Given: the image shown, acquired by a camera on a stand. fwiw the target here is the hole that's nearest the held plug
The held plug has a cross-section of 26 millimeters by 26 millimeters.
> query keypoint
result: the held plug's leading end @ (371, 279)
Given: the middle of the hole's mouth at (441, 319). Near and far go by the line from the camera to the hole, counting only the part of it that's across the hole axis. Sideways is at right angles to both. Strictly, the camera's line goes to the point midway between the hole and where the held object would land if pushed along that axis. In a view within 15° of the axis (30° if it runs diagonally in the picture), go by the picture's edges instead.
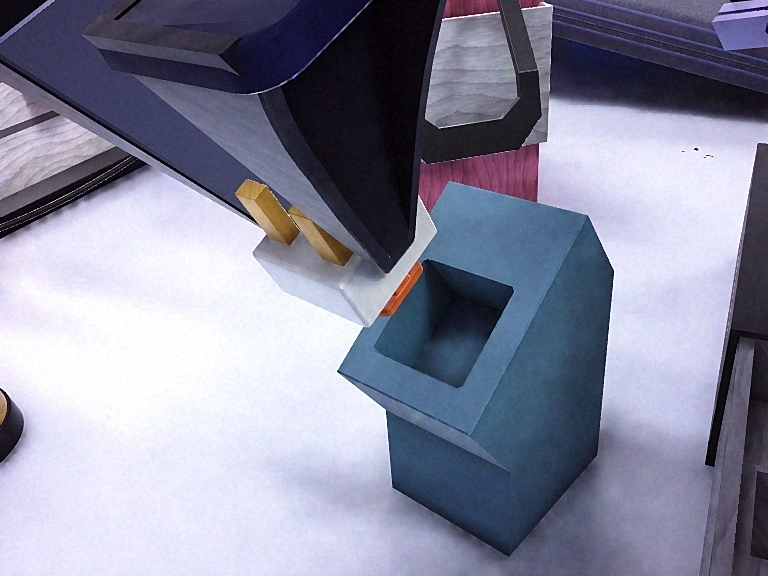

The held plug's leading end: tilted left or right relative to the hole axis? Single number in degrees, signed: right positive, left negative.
-7

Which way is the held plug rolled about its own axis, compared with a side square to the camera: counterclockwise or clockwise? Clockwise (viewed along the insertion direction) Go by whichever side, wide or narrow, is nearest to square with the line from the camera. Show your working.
Across its leading end, its midline runs from (350, 308) to (391, 251)
Square to the camera, that would run from (340, 300) to (401, 259)
So it's rolled about 27° counterclockwise
Answer: counterclockwise

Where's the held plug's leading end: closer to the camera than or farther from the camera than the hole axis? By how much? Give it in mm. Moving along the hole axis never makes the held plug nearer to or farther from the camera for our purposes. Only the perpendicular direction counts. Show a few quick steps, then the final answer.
Leading end at (371, 279), hole at (441, 319)
Gap along the axis ≈ 22.9 mm
Pushed straight in, it lands at (415, 325)
Its miss has a component of 14.2 px farther from the camera
Scale that way ≈ 3.42 px/mm
Offset = 14.2 / 3.42 = 4.2 mm
Answer: farther, 4.2 mm

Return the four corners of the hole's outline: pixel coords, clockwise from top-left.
(425, 257), (516, 287), (460, 390), (371, 350)

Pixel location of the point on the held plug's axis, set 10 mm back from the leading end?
(352, 252)

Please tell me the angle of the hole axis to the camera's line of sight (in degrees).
36 deg

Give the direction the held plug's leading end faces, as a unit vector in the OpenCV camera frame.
[0.38, 0.56, 0.74]

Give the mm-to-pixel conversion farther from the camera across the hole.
3.5

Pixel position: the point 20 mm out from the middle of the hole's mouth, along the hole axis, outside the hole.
(405, 279)

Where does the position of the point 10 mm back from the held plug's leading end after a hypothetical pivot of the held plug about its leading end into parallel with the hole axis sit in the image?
(349, 257)
